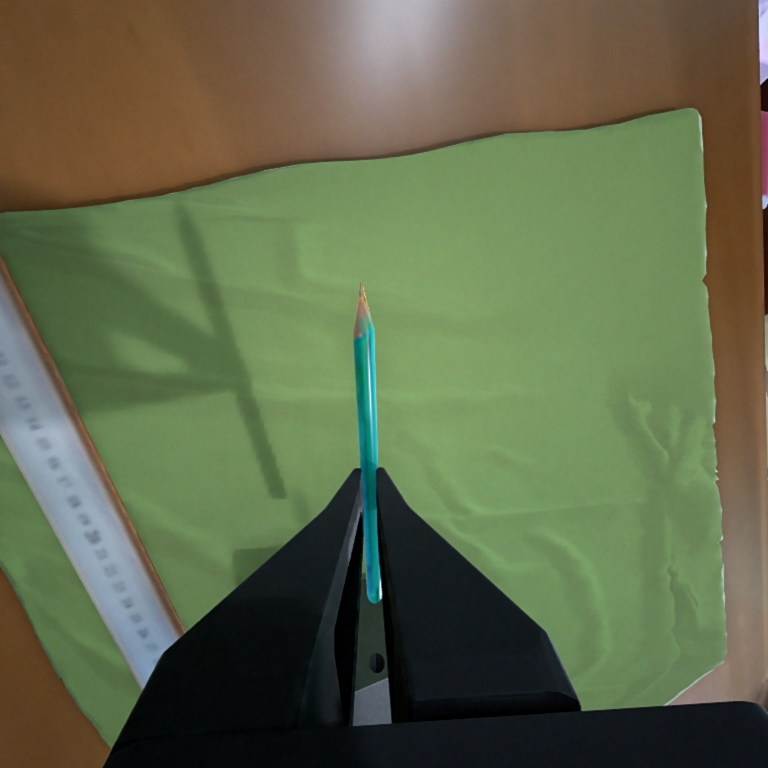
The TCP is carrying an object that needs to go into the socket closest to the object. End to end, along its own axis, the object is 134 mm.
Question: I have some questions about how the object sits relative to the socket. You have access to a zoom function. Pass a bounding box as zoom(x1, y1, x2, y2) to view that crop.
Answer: zoom(260, 490, 490, 720)
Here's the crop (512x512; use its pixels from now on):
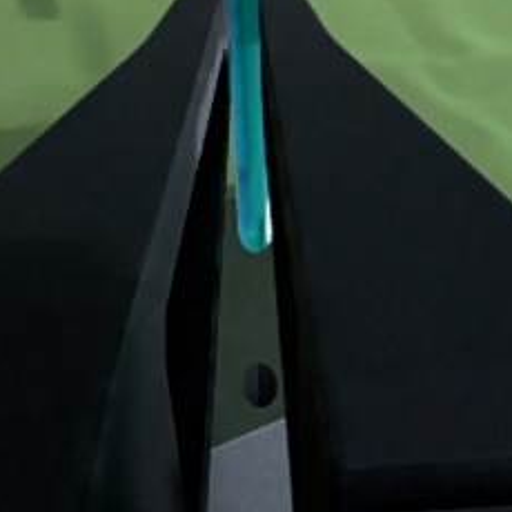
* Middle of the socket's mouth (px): (259, 384)
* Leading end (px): (254, 235)
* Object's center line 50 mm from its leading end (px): (246, 43)
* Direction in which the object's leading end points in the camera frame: [0.02, 0.93, 0.36]
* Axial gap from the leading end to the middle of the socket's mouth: 33 mm
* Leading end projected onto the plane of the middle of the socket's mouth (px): (258, 375)
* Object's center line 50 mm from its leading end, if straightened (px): (248, 3)
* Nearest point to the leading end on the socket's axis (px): (256, 243)
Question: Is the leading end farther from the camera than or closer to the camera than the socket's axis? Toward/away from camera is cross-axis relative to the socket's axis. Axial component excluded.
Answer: Farther
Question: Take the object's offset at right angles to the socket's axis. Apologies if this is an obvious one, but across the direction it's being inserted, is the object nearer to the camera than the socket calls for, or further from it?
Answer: further
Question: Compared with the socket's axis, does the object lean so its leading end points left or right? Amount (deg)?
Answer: Right, 1 degree
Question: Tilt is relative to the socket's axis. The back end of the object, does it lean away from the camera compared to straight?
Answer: No
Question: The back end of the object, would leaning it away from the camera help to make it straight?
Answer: Yes
